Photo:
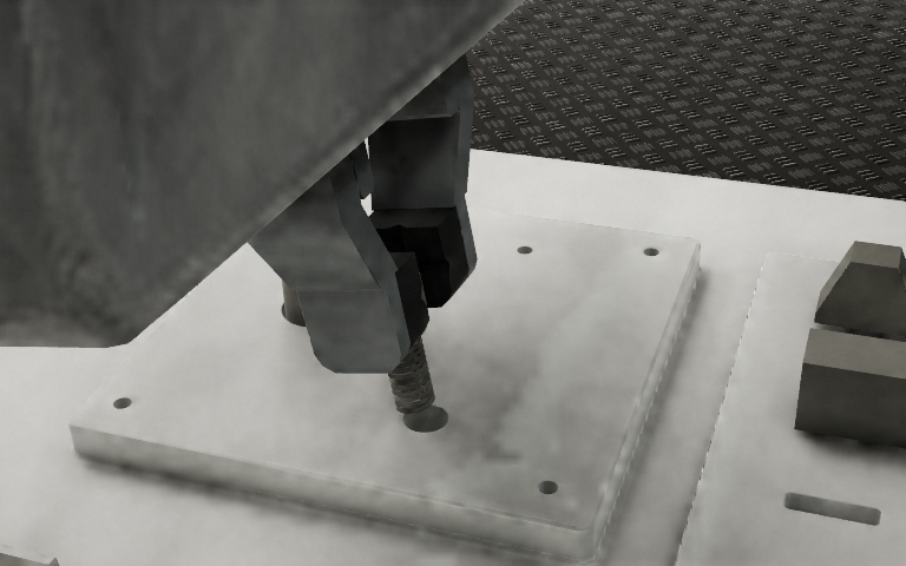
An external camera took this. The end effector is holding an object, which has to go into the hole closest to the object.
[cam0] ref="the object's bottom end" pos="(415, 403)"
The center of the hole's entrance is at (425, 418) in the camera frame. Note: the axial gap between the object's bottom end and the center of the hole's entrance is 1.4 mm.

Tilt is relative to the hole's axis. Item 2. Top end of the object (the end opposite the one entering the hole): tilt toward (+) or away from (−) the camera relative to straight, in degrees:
-7°
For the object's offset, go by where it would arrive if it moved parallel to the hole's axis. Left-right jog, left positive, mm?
-2 mm
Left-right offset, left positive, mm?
2 mm
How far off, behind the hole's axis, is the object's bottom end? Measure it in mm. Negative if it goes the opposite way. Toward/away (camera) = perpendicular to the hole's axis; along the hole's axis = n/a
3
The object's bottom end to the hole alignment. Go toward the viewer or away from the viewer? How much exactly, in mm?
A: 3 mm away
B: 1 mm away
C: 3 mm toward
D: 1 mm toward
C
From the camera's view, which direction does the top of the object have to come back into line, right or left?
Right
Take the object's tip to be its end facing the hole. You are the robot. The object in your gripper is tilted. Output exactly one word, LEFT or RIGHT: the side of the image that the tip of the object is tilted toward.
RIGHT
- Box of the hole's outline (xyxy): [403, 404, 447, 431]
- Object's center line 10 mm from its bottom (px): (405, 360)
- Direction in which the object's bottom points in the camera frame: [0.19, 0.89, 0.41]
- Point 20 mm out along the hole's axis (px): (421, 334)
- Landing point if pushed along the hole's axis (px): (416, 409)
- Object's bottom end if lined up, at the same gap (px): (425, 412)
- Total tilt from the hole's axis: 11°
